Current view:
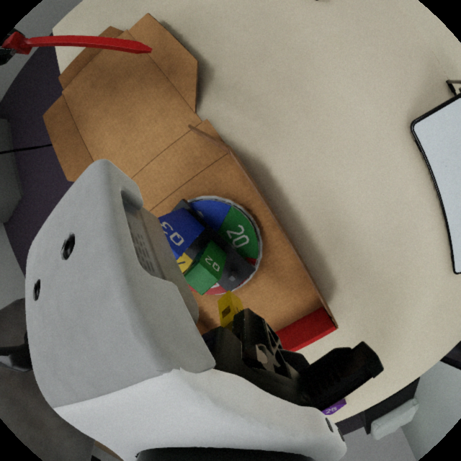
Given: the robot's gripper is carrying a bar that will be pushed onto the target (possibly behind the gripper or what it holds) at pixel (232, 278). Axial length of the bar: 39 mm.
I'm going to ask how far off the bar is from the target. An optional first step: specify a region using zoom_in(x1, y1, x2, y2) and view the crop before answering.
zoom_in(190, 240, 290, 340)
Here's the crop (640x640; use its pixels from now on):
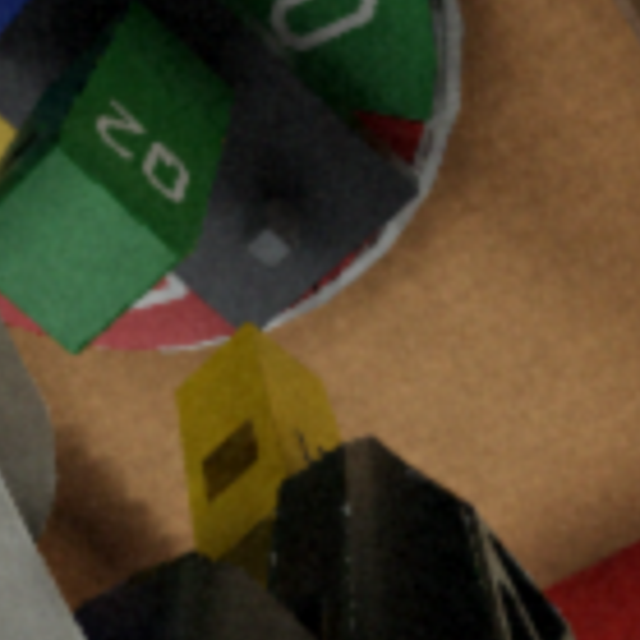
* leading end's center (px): (248, 386)
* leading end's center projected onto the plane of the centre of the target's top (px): (266, 264)
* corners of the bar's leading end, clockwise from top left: (173, 390), (247, 319), (323, 380), (250, 449)
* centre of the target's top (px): (268, 248)
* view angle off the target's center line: 27°
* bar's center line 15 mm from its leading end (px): (262, 444)
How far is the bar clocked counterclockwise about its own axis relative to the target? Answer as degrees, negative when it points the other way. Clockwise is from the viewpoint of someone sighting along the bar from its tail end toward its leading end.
0
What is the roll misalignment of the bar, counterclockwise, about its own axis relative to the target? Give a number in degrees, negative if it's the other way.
0
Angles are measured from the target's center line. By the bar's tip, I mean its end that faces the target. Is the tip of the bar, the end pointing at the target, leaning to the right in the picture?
No
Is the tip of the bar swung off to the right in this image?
No.
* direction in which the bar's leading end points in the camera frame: [-0.12, -0.17, 0.98]
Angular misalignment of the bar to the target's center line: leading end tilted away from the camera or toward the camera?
away
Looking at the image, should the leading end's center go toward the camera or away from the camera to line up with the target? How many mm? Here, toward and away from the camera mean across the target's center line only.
3 mm toward
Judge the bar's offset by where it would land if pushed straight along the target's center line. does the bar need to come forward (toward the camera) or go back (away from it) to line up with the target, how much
forward, 3 mm
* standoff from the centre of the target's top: 36 mm
